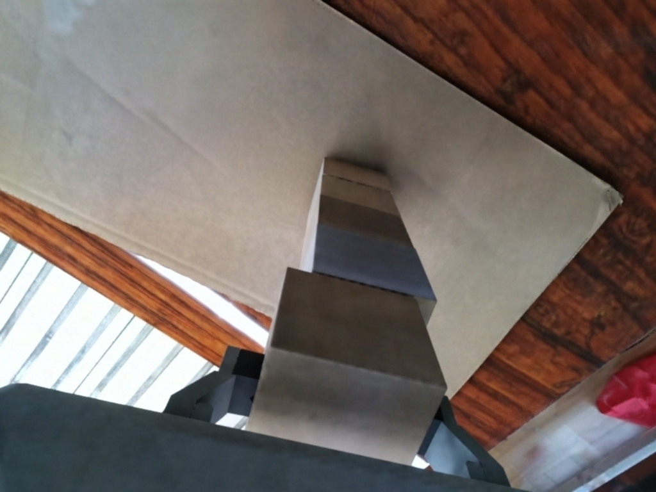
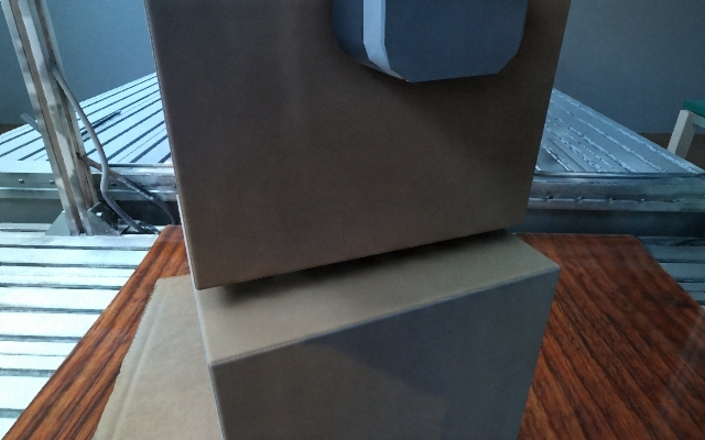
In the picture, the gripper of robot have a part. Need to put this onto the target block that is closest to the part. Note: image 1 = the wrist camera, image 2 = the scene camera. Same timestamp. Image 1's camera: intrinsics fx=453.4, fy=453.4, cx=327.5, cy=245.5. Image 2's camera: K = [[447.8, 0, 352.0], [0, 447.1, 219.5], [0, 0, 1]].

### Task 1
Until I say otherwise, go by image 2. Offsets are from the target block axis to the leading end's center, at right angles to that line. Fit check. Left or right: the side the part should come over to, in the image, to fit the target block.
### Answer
Right
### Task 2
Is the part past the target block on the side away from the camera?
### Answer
Yes
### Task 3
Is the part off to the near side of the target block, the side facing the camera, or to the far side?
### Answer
far
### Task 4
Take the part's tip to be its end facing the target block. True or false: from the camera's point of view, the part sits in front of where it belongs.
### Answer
False
